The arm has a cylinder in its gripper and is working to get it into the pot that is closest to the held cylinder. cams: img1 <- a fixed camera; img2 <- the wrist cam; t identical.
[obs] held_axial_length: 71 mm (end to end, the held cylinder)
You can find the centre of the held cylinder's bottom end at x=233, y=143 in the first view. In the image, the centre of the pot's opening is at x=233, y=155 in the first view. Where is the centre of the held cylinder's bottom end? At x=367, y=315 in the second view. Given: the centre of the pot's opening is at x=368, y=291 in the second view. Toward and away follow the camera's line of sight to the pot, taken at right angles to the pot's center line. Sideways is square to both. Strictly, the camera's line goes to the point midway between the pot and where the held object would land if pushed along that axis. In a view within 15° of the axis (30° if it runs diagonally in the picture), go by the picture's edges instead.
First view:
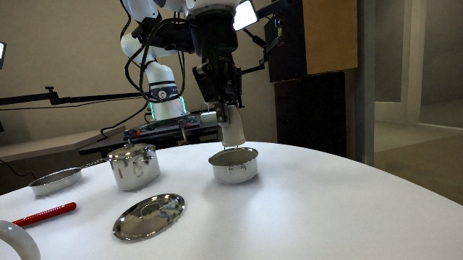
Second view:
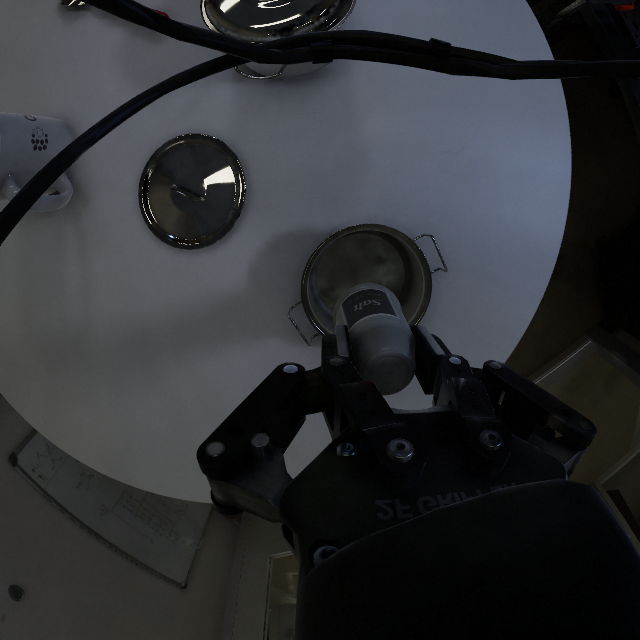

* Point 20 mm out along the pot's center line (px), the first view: x=231, y=146
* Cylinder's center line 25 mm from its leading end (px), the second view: x=373, y=331
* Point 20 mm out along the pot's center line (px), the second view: x=372, y=300
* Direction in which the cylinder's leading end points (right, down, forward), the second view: [0.00, -0.39, 0.92]
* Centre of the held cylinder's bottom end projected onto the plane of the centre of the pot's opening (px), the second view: x=361, y=301
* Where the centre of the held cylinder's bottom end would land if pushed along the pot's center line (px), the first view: x=236, y=156

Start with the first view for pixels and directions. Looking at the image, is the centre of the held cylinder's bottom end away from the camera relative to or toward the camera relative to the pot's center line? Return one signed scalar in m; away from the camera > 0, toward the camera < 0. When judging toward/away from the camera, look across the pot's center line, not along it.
-0.008

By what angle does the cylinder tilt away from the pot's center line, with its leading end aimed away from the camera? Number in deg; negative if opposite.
0

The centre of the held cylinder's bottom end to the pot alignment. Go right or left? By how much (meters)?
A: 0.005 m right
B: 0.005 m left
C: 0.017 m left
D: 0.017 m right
B

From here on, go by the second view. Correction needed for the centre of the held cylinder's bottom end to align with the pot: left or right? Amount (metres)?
0.008 m right
